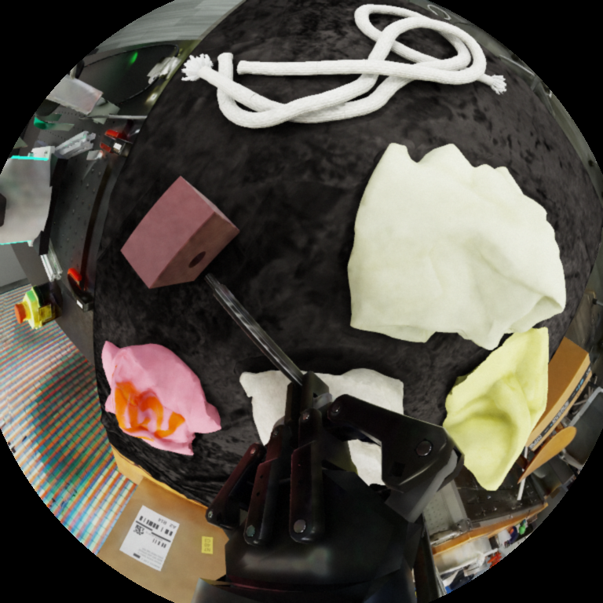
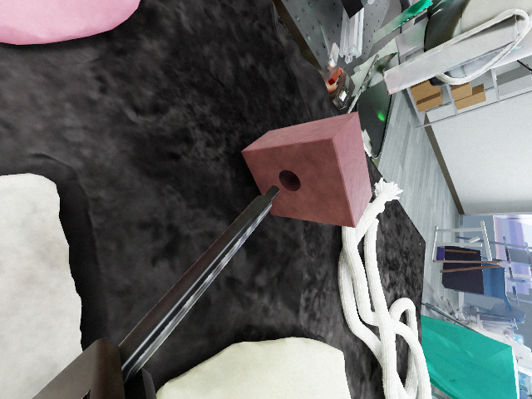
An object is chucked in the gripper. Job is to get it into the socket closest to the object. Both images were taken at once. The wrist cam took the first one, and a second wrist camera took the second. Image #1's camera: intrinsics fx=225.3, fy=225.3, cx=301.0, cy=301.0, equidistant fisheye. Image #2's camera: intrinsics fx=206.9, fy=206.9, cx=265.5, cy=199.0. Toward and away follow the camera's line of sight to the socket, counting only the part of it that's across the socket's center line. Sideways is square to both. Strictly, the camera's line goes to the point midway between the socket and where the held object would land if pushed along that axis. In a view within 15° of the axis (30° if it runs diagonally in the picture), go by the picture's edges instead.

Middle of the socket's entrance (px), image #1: (197,259)
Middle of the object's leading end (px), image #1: (207,275)
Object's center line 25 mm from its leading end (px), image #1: (230,303)
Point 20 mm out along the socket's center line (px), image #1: (216,280)
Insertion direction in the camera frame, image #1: [-0.69, -0.71, -0.15]
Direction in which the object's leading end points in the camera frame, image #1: [-0.66, -0.75, -0.03]
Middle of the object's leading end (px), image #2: (275,189)
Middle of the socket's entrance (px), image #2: (289,180)
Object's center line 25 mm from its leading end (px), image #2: (251,216)
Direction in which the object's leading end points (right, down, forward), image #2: [0.50, -0.57, 0.65]
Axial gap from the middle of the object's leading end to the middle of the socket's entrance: 13.1 mm
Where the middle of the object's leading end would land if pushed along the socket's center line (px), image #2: (286,177)
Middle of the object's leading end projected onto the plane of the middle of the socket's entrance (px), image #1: (195,262)
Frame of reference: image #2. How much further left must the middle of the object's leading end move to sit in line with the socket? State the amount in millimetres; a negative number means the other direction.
-2.5
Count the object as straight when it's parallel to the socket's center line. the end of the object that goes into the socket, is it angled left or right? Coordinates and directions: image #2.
left
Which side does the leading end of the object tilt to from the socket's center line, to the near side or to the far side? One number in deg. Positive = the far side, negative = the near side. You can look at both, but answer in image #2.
7
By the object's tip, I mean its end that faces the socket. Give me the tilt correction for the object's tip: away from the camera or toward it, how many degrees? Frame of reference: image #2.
Toward the camera, 7°
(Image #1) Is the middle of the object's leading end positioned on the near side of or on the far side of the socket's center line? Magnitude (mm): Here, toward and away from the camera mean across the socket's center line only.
1.5 mm to the far side
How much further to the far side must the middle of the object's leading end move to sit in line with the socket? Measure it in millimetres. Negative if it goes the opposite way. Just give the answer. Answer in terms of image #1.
-1.5
